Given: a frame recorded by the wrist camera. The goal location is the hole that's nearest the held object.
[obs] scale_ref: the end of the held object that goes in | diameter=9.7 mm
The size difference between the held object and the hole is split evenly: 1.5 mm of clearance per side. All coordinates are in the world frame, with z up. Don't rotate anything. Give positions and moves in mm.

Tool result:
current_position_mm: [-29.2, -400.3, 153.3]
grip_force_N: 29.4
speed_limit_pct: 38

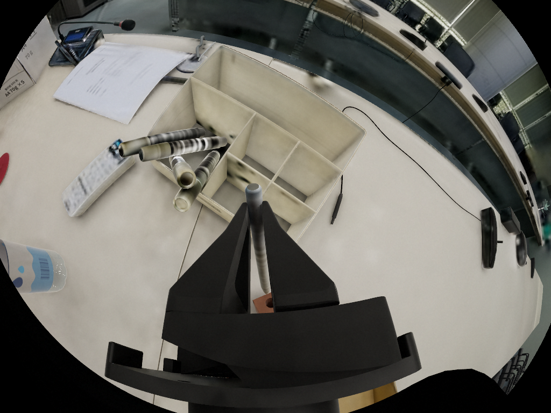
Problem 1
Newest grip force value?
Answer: 29.4 N
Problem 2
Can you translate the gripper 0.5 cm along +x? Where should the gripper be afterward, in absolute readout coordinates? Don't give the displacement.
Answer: [-24.2, -400.3, 153.3]
